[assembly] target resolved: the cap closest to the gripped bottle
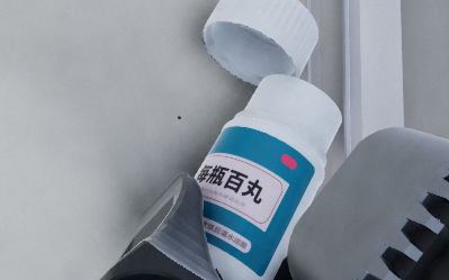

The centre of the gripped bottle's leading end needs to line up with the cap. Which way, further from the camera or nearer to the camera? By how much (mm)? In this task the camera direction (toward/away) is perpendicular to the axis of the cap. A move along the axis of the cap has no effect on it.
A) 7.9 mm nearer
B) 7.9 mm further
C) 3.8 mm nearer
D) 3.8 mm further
A
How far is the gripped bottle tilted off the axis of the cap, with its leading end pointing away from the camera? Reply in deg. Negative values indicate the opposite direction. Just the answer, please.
1
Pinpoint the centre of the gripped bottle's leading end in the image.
(300, 103)
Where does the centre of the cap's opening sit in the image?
(249, 56)
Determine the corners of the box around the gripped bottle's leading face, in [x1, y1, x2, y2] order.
[259, 74, 341, 131]
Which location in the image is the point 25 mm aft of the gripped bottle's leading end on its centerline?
(267, 163)
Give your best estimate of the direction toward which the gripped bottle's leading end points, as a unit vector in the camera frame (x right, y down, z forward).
[0.45, -0.78, 0.44]
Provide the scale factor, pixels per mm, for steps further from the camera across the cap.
1.5
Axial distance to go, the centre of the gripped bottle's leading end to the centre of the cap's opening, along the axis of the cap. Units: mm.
2.8 mm
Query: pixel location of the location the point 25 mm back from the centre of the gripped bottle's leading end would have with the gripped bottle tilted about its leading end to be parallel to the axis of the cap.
(269, 165)
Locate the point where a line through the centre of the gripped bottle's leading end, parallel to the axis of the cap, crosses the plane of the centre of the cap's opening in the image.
(303, 97)
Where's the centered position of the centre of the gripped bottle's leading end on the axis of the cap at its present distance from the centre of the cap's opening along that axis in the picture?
(245, 63)
